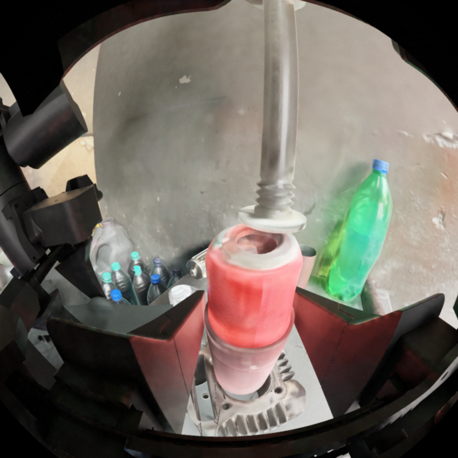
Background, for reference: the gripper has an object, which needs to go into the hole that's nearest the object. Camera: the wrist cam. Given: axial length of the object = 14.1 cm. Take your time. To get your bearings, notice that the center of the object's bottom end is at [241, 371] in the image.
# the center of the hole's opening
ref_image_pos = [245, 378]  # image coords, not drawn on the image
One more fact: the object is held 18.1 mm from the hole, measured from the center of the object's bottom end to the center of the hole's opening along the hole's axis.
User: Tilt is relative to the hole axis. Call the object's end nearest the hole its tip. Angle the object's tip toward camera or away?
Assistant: toward
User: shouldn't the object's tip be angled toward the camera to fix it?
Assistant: yes
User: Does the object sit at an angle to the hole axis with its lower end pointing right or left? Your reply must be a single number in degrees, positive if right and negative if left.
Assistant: 1
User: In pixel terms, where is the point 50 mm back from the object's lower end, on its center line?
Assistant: [244, 348]
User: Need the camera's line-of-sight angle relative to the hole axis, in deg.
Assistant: 23°
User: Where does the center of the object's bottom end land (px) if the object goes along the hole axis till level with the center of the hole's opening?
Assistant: [239, 378]
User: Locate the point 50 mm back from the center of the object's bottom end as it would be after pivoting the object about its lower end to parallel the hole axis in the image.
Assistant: [247, 343]
